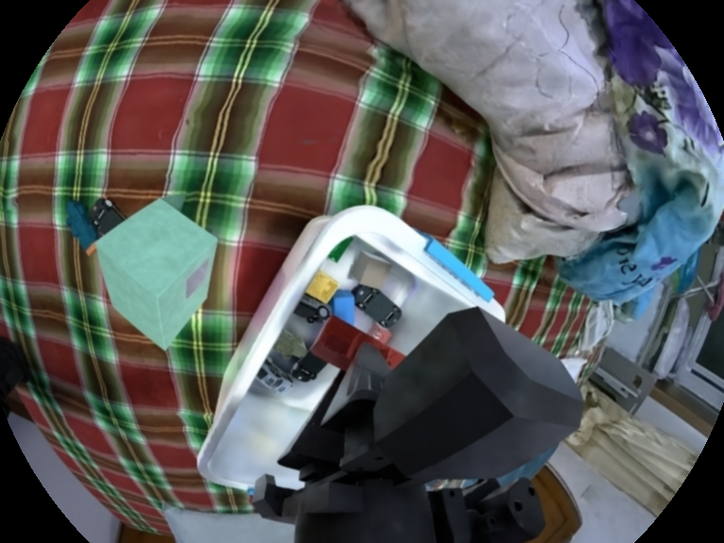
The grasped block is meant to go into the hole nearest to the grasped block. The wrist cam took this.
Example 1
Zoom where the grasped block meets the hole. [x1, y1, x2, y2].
[120, 150, 410, 440]
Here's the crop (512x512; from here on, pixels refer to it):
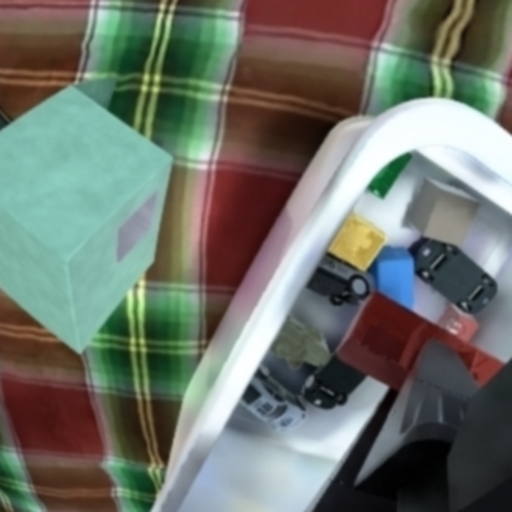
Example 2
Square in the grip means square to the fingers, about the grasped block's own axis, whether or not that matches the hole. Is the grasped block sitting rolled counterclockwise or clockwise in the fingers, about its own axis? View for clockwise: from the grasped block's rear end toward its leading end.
Counterclockwise
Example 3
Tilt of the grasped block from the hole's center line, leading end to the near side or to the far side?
Far side
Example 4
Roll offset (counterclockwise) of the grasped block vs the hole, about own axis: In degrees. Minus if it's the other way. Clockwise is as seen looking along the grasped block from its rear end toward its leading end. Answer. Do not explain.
10
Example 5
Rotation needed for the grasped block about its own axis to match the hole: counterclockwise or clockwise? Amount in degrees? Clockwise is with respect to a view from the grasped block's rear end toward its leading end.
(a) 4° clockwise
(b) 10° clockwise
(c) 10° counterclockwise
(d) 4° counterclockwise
b
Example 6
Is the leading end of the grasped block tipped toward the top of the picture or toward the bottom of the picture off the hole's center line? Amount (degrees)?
1° up
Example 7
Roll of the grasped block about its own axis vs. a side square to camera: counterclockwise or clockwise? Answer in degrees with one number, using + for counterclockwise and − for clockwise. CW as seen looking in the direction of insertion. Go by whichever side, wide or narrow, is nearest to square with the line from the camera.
-27
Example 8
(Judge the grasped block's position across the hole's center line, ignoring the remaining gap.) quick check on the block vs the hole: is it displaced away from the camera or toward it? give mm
toward the camera, 3 mm
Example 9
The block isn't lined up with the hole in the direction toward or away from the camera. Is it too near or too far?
Too near
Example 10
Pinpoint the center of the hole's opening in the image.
(136, 228)
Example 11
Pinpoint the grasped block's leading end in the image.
(352, 323)
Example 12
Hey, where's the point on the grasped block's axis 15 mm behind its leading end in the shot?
(388, 344)
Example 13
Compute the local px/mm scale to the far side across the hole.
0.9
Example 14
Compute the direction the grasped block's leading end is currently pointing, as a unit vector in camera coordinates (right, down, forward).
[-0.84, -0.53, -0.10]
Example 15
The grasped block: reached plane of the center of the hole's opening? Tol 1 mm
No
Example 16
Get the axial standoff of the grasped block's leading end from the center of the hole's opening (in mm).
85
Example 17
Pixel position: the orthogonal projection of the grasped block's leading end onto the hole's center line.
(334, 352)
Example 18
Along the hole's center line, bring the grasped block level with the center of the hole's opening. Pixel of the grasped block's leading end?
(152, 197)
